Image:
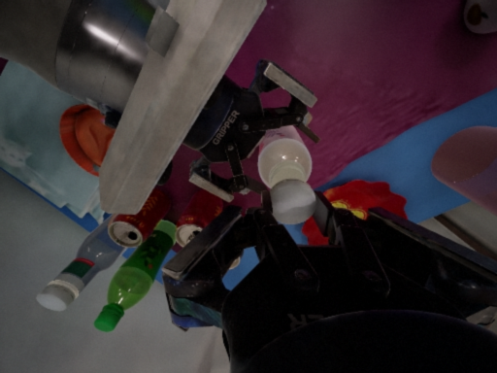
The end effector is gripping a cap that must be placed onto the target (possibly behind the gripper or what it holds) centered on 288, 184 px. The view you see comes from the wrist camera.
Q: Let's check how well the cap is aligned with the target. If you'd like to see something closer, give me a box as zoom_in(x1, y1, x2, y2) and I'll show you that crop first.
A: zoom_in(240, 130, 340, 230)
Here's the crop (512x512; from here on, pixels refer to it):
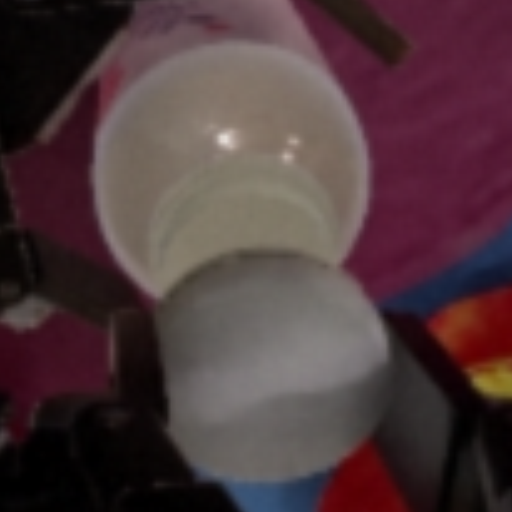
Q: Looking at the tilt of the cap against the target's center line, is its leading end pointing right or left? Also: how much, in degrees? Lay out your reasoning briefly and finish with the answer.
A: Leading end at (259, 350)
10 mm back along its center line: (267, 383)
If it were straight, that would be at (267, 383)
The difference has a component of 0.4 px left
At about 6.38 px/mm, that's 0.4 / 6.38 = 0.1 mm
Its rear end leans asin(0.1 / 10) = 1° that way, so its leading end points right
Final answer: Right, 1°
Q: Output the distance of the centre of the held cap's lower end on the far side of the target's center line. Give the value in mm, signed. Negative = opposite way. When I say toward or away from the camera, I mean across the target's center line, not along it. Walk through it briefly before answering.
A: Leading end at (259, 350), target at (249, 277)
Gap along the axis ≈ 31.8 mm
Pushed straight on, it lands at (238, 265)
Its miss has a component of 14.3 px to the near side
Scale that way ≈ 4.48 px/mm
Offset = 14.3 / 4.48 = 3.2 mm
Final answer: -3.2
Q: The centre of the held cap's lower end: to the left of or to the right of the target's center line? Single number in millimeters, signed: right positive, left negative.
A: -1.5
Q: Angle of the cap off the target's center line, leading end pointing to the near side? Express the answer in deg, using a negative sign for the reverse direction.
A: 0
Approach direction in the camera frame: [0.06, -0.47, 0.88]
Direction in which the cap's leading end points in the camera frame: [0.06, -0.47, 0.88]
